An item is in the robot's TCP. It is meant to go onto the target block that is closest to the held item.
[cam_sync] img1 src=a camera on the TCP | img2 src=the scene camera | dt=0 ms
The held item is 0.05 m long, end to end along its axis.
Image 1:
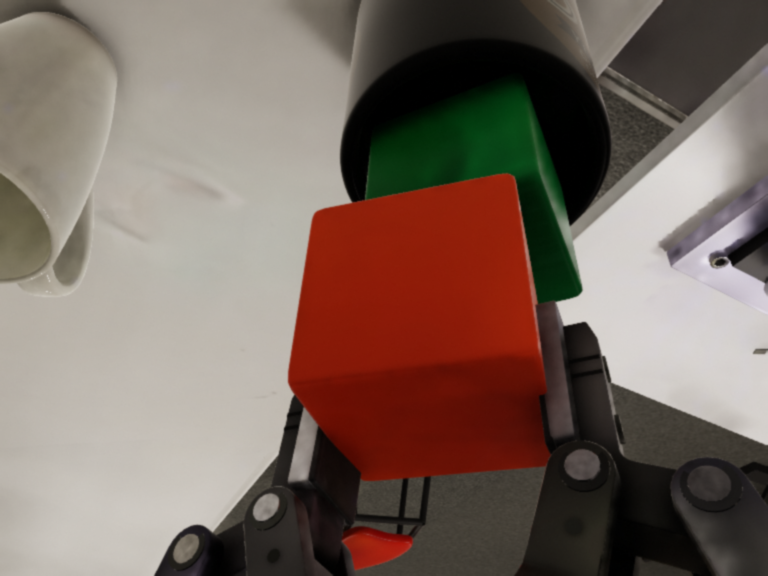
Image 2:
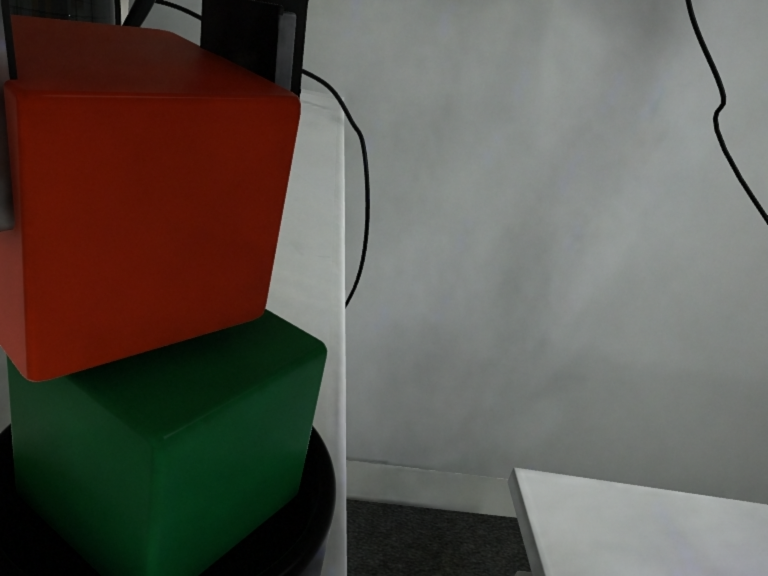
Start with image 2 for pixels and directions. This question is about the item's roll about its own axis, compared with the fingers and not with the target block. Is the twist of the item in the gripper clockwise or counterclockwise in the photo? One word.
clockwise
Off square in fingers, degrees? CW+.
+7°
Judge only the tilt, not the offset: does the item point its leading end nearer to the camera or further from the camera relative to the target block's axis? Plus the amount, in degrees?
2° further
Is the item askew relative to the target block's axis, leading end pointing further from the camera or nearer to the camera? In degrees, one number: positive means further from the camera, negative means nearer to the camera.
2
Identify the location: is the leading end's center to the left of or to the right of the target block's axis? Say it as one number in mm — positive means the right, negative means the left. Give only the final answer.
-15
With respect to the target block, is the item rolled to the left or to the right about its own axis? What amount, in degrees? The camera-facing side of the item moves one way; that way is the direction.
9° left
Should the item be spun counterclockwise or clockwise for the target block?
Counterclockwise
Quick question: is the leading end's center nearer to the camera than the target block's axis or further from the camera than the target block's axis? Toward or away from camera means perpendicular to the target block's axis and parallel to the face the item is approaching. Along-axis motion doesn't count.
Further
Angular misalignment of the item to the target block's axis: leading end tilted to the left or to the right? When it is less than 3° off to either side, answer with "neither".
neither
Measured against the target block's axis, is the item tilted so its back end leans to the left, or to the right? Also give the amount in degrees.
1° right
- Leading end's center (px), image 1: (432, 257)
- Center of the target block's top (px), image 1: (477, 266)
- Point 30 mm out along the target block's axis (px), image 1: (482, 351)
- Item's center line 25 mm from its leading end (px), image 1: (433, 333)
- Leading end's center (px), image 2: (106, 289)
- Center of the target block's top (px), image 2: (177, 332)
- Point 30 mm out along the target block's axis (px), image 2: (186, 207)
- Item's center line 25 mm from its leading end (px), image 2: (109, 181)
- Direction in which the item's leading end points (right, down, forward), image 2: [-0.23, 0.85, 0.47]
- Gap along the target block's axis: 7 mm
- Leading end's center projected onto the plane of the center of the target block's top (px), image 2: (105, 315)
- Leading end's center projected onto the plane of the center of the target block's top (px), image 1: (432, 239)
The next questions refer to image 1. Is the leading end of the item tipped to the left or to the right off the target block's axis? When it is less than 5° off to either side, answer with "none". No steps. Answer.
none
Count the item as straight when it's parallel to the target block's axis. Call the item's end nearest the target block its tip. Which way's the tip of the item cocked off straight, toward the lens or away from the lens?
Toward
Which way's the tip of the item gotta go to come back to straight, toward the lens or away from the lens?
Away
